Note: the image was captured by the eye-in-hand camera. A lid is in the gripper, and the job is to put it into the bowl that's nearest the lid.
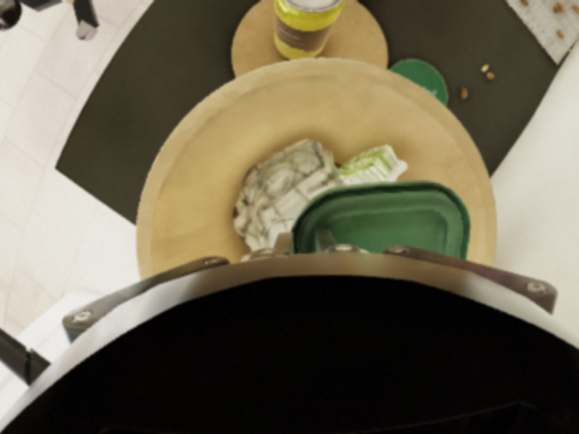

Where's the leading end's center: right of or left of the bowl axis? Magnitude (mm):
Right, 12 mm
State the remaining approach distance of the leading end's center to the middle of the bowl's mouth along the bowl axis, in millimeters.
Hard to tell from this far: probably 62 to 89 mm. A closer look would help.
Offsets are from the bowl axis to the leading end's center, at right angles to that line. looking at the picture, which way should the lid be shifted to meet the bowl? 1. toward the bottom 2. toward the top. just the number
1
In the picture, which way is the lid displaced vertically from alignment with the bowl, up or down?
Up
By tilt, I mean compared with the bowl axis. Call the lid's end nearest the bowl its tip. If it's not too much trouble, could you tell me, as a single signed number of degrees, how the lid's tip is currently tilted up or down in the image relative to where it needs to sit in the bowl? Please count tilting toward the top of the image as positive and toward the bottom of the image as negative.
+11°
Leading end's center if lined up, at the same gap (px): (358, 304)
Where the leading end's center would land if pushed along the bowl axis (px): (349, 232)
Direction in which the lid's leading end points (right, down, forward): [-0.12, -0.51, 0.85]
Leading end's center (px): (382, 268)
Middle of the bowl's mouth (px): (333, 257)
